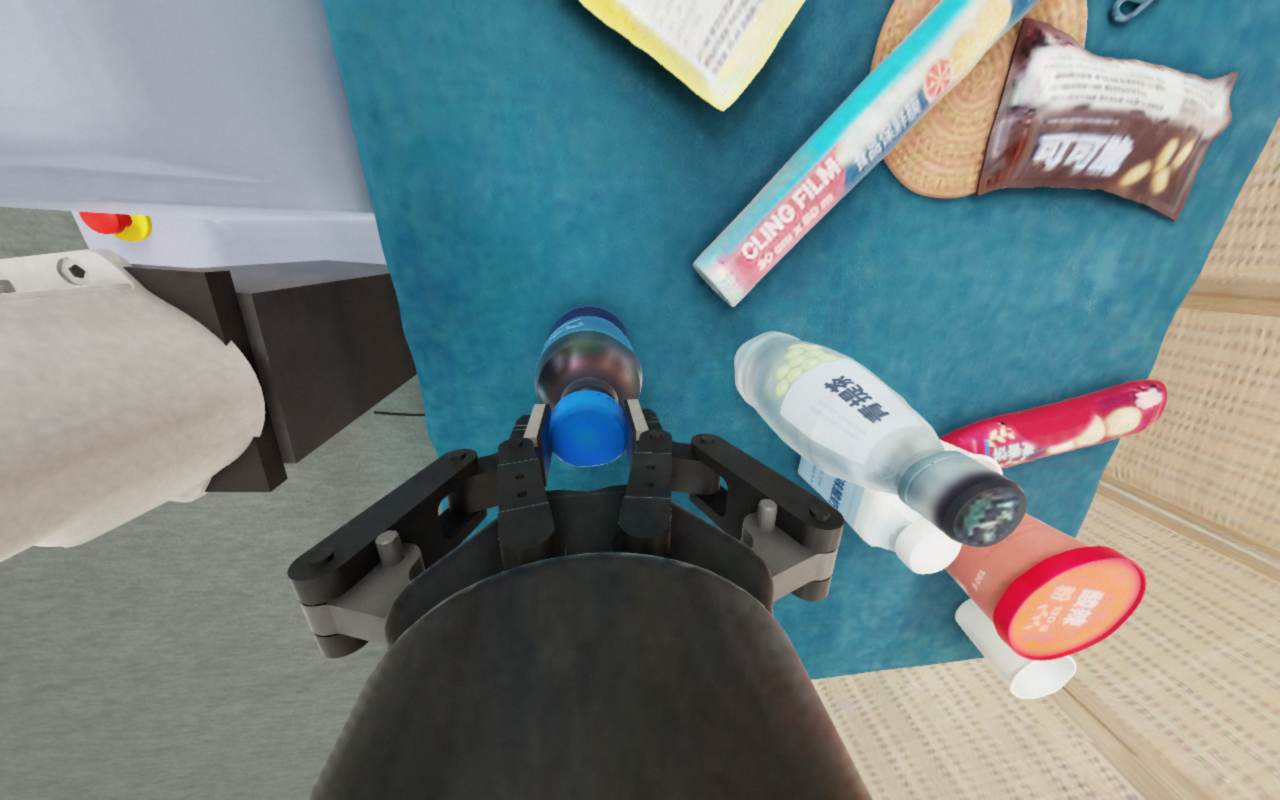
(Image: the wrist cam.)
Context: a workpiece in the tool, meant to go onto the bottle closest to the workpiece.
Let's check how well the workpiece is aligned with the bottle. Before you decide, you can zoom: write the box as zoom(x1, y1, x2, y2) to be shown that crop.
zoom(530, 380, 640, 490)
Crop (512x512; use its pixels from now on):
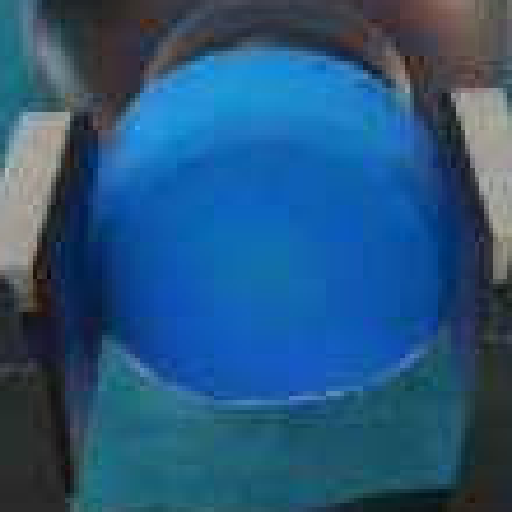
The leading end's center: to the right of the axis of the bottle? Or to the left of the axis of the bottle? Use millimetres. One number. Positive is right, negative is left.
0
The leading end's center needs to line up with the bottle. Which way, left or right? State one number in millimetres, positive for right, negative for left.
0
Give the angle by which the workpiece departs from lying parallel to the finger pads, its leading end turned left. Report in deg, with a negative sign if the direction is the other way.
-1
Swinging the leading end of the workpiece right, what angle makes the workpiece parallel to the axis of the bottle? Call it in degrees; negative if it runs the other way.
1
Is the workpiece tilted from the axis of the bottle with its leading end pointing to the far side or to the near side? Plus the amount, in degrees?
Near side, 7°
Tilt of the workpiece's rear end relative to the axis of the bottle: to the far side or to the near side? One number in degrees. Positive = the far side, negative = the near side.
7
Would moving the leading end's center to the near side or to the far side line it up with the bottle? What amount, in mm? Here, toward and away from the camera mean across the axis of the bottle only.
Near side, 2 mm
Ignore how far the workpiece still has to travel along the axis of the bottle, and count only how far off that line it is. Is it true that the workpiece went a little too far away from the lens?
Yes
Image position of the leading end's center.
(270,200)
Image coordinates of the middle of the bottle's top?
(275,158)
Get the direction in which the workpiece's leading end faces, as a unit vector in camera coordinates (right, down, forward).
[-0.11, -0.47, 0.88]
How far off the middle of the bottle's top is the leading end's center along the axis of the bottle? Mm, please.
6 mm
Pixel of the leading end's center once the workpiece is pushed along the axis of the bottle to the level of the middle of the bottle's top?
(271,176)
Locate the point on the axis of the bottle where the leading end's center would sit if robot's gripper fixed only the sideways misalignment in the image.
(274,182)
